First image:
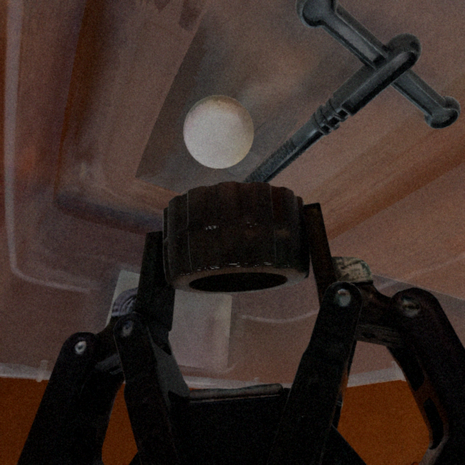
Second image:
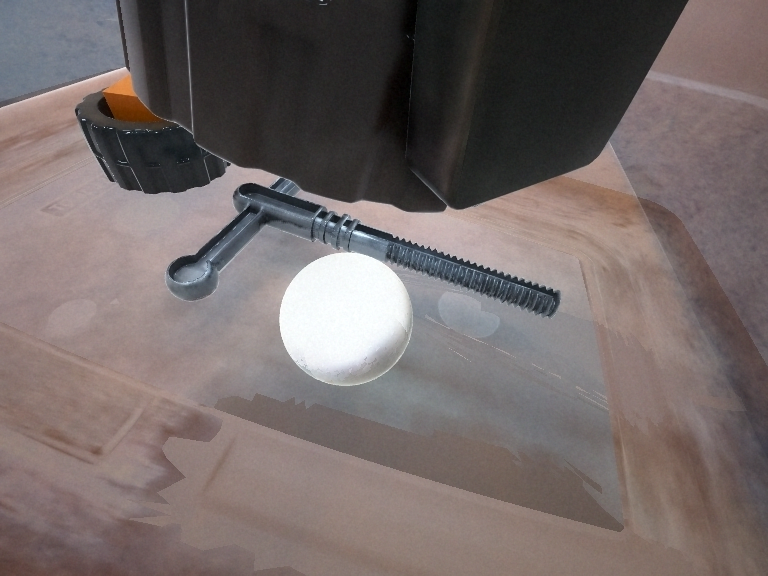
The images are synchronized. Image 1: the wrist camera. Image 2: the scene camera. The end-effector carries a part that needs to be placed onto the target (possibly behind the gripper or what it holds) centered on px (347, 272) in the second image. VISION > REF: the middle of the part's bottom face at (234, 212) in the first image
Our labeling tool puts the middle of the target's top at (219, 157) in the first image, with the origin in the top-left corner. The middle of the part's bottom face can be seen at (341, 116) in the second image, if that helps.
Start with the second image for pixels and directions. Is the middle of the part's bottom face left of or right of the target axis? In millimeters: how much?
1.0 mm left
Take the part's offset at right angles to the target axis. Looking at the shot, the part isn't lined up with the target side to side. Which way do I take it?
Right
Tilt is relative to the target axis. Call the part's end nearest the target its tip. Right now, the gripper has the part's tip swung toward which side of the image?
Left
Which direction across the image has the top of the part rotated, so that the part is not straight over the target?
Right
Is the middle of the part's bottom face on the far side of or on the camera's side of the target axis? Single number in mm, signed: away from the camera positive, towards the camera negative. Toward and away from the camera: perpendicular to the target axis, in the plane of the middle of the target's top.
5.5
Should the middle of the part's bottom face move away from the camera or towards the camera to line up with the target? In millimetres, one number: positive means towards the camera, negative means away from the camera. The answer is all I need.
5.5
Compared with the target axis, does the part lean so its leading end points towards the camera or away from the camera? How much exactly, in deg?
3° towards
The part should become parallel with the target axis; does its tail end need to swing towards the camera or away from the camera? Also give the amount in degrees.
3° towards
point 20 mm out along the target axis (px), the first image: (220, 188)
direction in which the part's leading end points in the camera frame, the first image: [-0.05, -0.94, 0.33]
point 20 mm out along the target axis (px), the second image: (347, 200)
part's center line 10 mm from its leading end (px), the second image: (355, 51)
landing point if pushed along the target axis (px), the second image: (343, 256)
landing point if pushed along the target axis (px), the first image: (230, 157)
